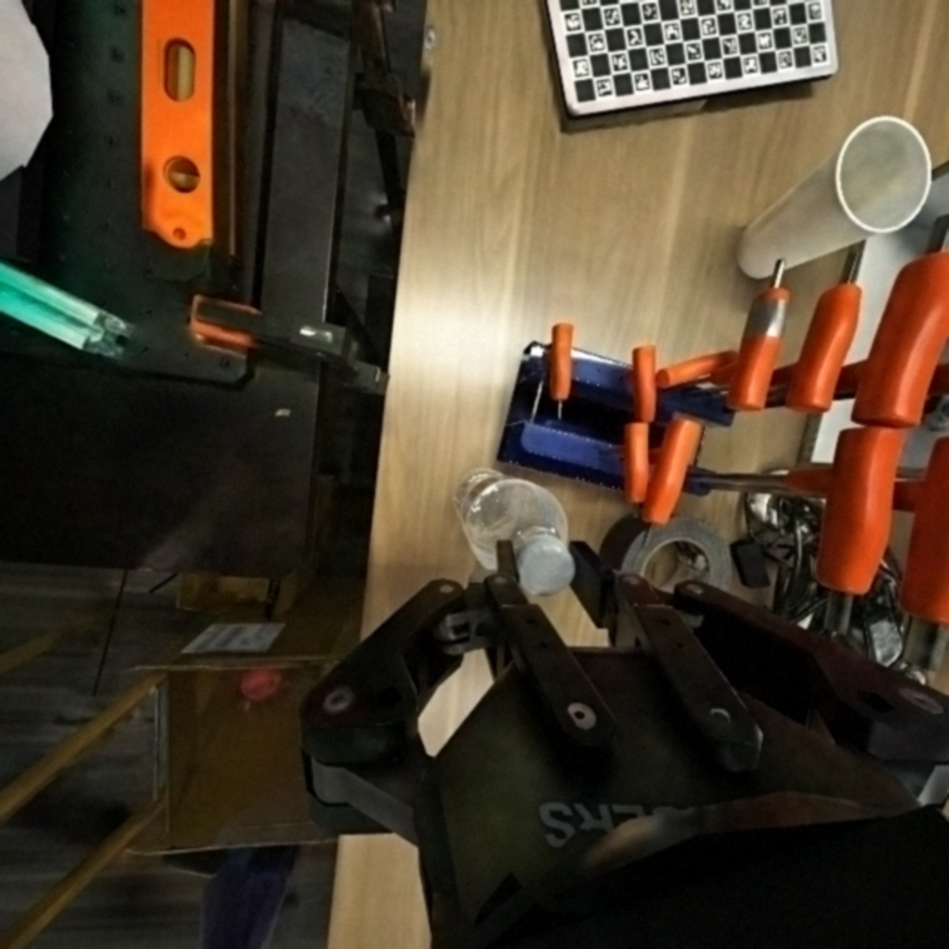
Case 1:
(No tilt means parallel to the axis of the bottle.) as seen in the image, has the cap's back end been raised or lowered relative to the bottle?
it's been lowered.
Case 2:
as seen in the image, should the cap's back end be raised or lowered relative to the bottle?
it should be raised.
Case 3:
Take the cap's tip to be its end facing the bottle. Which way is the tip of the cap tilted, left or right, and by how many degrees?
Right, 6 degrees
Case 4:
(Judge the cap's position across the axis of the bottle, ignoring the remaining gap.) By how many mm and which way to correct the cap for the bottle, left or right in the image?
5 mm right
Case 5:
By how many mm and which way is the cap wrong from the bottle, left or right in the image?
5 mm left
